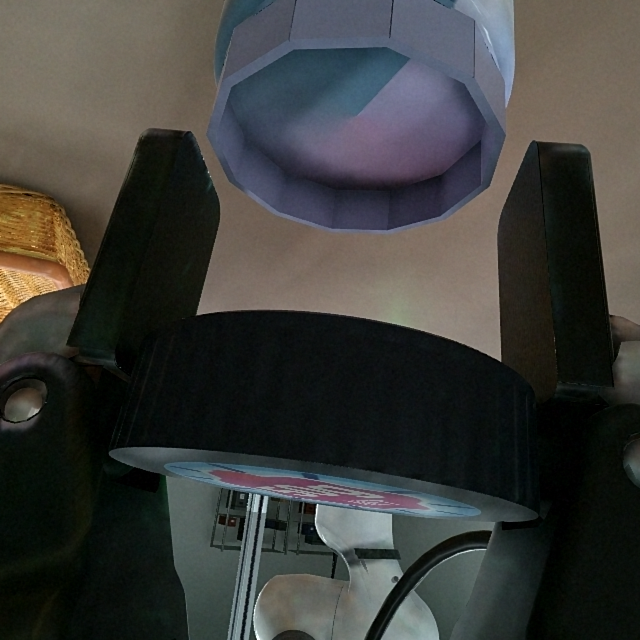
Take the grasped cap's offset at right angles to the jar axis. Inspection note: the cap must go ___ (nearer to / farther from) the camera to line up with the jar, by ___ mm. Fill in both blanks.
Nearer to, 3 mm
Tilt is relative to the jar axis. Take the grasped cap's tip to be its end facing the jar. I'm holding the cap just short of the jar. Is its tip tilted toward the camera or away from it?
Away from the camera.
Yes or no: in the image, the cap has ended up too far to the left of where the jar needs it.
No
